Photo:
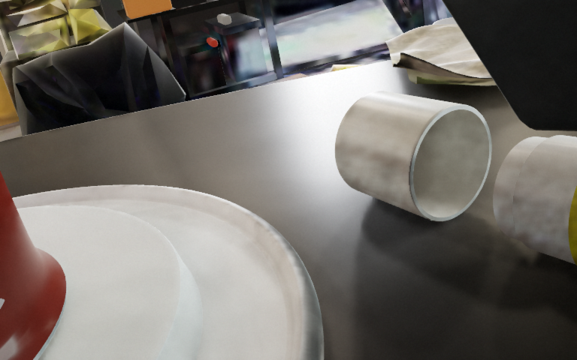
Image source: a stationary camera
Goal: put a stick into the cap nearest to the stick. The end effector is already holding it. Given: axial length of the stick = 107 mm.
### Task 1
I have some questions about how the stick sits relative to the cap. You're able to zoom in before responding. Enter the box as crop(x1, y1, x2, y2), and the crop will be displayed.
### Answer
crop(307, 0, 577, 270)
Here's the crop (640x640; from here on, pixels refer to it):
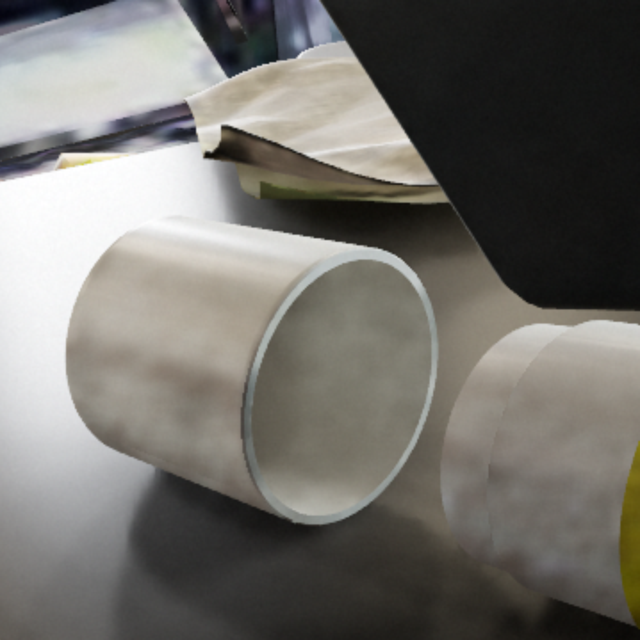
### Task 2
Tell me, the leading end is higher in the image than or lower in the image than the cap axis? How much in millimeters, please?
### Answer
0.6 mm lower
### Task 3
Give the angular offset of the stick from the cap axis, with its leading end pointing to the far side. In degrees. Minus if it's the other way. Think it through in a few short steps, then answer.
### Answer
If it were straight, the stick would be seen about 58° from end-on
It's seen about 55° from end-on
Its rear end leans 58 - 55 = 3° to the near side, so its leading end points to the far side
=> 3
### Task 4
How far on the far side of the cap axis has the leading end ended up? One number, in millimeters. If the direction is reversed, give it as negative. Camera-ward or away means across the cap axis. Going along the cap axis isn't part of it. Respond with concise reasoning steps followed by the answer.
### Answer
Leading end at (519, 445), cap at (345, 389)
Gap along the axis ≈ 19.8 mm
Pushed straight in, it lands at (359, 399)
Its miss has a component of 15.6 px to the far side
Scale that way ≈ 5.96 px/mm
Offset = 15.6 / 5.96 = 2.6 mm
=> 2.6
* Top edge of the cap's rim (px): (385, 261)
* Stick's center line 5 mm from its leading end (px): (565, 456)
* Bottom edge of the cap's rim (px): (306, 515)
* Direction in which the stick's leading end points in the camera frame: [-0.53, -0.19, 0.83]
